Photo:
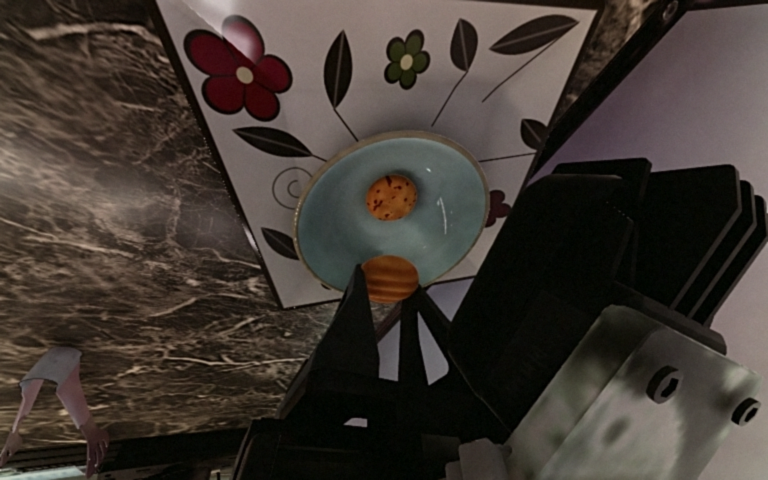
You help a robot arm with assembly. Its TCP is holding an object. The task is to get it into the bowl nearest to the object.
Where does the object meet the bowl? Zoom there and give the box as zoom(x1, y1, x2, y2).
zoom(220, 40, 600, 420)
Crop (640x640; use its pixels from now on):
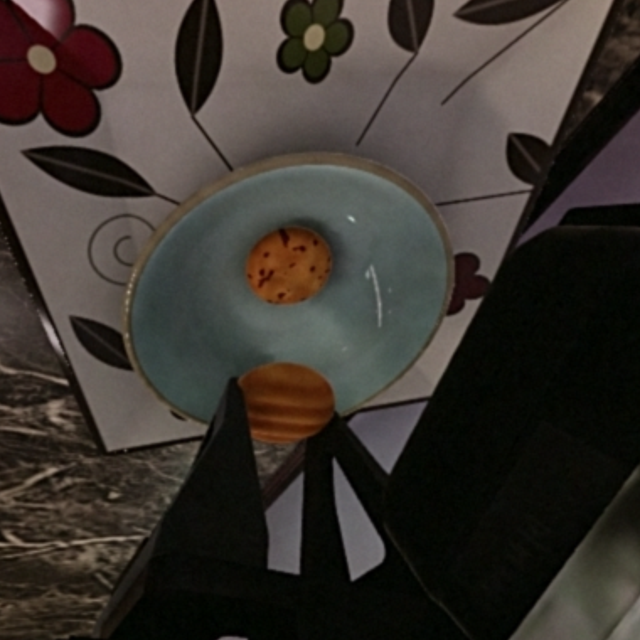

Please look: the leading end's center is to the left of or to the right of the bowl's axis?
left

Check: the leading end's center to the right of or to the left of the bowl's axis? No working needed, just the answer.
left
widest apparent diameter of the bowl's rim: 324 px
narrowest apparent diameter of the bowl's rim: 249 px
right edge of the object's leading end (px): (332, 387)
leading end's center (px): (281, 398)
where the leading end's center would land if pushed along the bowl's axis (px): (274, 374)

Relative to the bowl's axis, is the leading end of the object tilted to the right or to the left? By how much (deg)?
right, 11°

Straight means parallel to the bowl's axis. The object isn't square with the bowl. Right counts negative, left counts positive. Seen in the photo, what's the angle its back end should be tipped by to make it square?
-11°
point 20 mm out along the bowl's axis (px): (313, 365)

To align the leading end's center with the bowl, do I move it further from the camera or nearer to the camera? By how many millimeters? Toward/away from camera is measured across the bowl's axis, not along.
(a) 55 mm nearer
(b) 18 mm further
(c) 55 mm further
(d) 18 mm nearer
d

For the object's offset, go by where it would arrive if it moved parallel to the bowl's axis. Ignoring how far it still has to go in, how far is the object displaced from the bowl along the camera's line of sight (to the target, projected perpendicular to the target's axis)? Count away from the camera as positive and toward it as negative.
+18 mm
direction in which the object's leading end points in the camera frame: [-0.03, -0.62, 0.78]
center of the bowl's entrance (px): (297, 330)

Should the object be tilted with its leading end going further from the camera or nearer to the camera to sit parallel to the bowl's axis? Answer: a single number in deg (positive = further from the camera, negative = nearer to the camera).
-4

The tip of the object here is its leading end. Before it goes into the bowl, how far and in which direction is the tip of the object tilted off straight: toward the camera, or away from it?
4° away from the camera
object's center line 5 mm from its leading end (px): (282, 408)
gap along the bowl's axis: 13 mm
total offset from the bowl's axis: 24 mm
